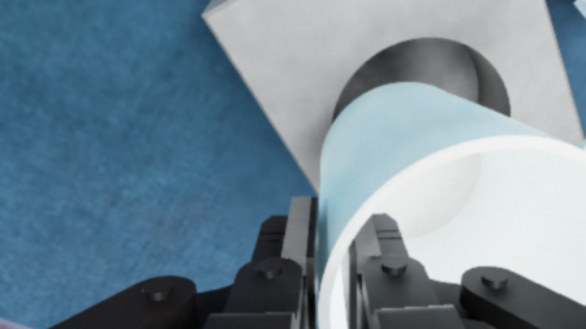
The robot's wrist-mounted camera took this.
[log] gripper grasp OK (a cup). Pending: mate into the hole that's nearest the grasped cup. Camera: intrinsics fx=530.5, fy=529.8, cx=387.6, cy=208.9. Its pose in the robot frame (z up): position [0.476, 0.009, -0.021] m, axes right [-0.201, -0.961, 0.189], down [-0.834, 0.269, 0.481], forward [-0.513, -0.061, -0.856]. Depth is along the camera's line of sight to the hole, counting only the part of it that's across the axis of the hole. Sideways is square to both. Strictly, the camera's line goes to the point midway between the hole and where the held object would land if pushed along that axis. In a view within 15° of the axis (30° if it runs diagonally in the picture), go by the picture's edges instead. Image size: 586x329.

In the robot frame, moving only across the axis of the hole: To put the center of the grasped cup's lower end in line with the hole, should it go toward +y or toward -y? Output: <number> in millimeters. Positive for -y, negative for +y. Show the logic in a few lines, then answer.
Move to the right ≈ 13.5 mm, along [0.31, -0.95, 0.00]
Move further from the camera ≈ -5.2 mm, along [-0.95, -0.31, 0.00]
y: 13.5 × -0.95 + -5.2 × -0.31 = -11.2 mm
=> +11.2
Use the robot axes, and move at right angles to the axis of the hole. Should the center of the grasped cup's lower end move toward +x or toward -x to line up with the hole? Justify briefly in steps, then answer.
Move to the right ≈ 13.5 mm, along [0.31, -0.95, 0.00]
Move further from the camera ≈ -5.2 mm, along [-0.95, -0.31, 0.00]
x: 13.5 × 0.31 + -5.2 × -0.95 = 9.1 mm
=> +x
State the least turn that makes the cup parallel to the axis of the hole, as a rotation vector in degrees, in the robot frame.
[0, -6, 0]
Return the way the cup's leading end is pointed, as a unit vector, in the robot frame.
[-0.11, 0.01, -0.99]
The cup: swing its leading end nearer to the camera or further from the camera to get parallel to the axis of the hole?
nearer
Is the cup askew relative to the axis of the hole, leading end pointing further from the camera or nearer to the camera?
further
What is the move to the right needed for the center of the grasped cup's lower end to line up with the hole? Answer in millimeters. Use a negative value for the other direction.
+13.5
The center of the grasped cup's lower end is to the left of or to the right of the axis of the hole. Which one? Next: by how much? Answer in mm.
left, 13.5 mm
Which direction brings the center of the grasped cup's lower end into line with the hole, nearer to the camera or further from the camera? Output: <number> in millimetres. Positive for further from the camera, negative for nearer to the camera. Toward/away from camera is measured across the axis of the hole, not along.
-5.2
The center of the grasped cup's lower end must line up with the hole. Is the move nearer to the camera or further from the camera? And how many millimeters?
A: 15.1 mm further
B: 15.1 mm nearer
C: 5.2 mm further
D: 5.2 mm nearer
D
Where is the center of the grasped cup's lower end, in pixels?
(403, 165)
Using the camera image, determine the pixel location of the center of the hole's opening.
(423, 132)
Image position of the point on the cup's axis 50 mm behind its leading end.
(435, 215)
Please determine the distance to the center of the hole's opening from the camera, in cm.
21.6 cm
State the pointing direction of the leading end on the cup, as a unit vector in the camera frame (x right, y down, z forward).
[-0.17, -0.38, 0.91]
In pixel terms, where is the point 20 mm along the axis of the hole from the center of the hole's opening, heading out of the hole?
(436, 151)
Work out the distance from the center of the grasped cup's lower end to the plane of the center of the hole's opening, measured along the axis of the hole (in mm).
6.3 mm
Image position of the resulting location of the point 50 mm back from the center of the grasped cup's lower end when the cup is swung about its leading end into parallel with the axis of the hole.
(437, 230)
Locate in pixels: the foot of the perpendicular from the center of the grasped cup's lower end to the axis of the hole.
(427, 138)
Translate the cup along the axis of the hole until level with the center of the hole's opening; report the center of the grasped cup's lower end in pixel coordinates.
(400, 159)
